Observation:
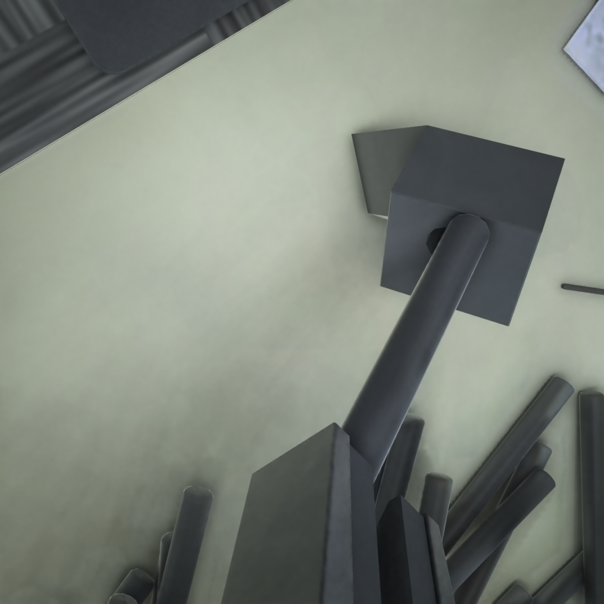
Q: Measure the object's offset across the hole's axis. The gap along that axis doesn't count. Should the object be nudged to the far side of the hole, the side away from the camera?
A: Yes

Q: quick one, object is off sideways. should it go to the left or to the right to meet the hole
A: to the left

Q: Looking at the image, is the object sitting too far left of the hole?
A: No

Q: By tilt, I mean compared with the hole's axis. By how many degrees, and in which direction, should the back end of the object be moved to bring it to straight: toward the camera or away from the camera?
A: 2°, toward the camera

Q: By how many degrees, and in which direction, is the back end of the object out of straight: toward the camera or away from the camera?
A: 2°, away from the camera

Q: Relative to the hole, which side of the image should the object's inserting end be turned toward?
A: Left

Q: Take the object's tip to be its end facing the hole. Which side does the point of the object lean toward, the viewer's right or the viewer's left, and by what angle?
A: The viewer's right, 3°

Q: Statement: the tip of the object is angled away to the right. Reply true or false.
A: true
